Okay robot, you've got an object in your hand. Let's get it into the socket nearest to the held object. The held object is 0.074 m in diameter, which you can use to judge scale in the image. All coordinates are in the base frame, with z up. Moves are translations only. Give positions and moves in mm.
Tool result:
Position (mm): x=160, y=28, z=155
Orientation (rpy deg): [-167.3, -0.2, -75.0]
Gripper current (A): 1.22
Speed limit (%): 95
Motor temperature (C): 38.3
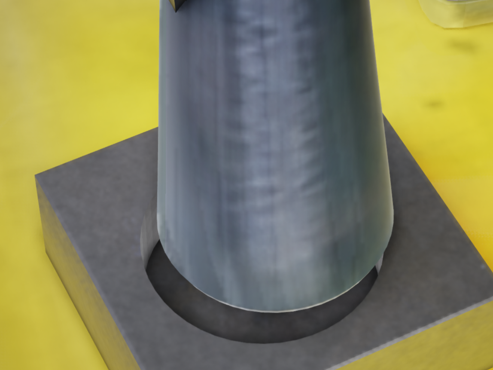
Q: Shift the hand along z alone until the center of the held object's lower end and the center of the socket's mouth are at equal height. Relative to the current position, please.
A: x=0, y=0, z=-5

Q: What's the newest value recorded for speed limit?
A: 95%

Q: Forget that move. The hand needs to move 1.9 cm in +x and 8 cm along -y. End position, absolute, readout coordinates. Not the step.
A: x=179, y=-52, z=155
